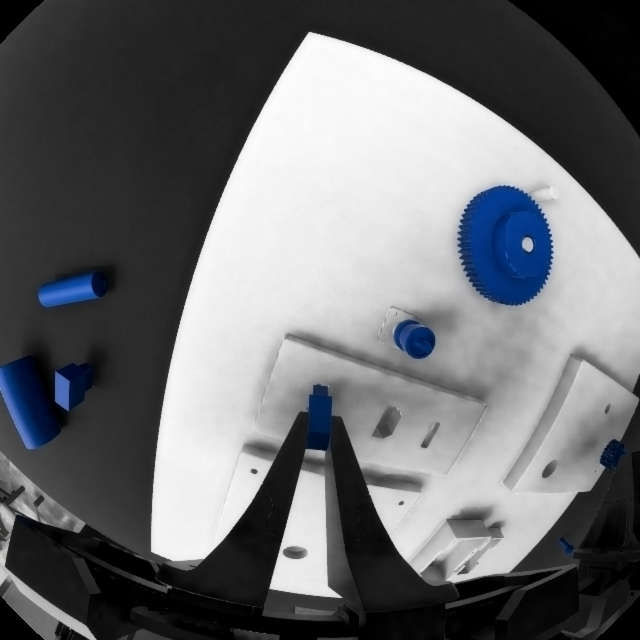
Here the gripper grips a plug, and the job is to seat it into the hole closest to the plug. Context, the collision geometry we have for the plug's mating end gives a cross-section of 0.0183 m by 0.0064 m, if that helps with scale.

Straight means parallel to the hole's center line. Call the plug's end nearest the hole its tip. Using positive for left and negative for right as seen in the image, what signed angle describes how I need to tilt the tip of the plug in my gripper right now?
4°
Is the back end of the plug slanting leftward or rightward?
It slants leftward.
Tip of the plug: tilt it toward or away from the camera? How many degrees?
Away, 9°
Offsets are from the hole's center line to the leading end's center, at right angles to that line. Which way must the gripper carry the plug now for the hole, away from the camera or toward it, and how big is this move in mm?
Away from the camera, 2.0 mm.
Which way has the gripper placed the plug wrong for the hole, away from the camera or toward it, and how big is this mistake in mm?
Toward the camera, 2.0 mm.
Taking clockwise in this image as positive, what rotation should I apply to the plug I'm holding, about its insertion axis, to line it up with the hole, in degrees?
+15°
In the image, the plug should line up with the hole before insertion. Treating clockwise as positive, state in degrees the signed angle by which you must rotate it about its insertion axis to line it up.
+15°
